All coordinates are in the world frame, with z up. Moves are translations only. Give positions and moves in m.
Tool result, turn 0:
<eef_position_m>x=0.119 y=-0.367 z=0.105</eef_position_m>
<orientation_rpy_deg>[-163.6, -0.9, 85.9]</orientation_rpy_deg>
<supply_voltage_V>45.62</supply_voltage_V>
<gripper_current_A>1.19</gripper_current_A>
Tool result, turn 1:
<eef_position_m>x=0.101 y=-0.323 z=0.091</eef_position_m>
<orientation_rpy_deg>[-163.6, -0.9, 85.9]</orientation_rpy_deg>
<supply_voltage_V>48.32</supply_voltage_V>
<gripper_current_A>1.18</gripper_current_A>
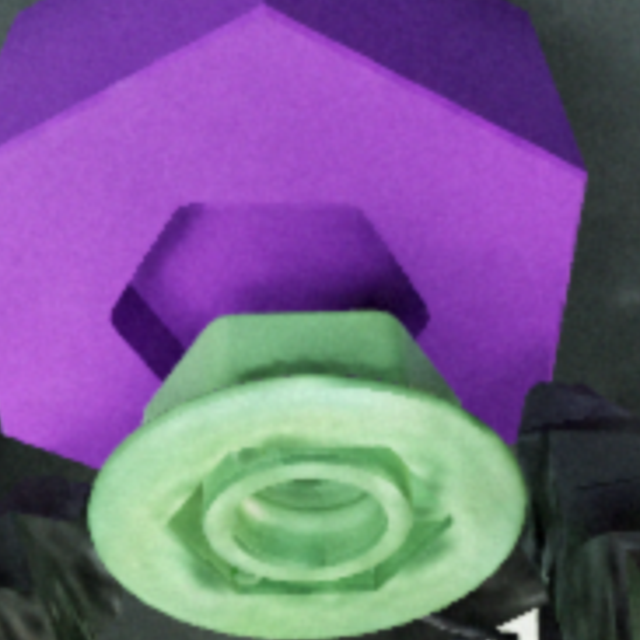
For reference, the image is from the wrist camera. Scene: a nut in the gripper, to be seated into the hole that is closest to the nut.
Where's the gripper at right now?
x=0.101 y=-0.323 z=0.091
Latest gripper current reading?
1.18 A
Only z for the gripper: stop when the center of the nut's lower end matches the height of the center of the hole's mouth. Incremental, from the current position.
x=0.000 y=0.000 z=-0.010
